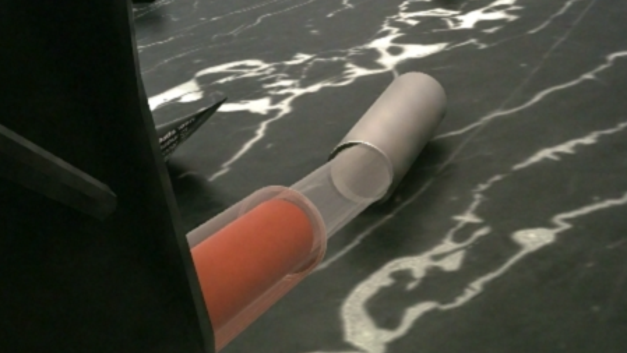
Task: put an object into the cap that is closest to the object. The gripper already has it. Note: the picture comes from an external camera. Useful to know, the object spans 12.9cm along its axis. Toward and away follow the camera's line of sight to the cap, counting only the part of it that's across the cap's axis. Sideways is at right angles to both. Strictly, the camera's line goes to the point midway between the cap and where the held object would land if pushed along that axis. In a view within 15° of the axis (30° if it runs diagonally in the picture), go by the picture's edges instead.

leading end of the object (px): (366, 171)
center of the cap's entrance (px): (360, 175)
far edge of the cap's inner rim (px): (344, 196)
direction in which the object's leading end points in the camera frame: [0.39, -0.31, 0.87]
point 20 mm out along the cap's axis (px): (322, 223)
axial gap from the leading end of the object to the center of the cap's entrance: 3.5 mm
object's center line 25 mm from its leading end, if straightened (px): (318, 234)
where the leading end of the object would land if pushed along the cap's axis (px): (372, 163)
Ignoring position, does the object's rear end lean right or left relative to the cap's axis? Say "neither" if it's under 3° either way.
left
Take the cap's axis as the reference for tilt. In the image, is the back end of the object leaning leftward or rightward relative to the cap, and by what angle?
Leftward, 7°
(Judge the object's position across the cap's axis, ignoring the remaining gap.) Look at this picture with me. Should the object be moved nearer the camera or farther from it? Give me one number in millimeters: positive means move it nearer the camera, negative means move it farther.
-3.8 mm
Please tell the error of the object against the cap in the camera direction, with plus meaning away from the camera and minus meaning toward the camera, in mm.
-3.8 mm
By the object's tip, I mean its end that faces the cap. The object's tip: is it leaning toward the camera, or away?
away
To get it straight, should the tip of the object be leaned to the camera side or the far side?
Lean it 7° to the camera side.
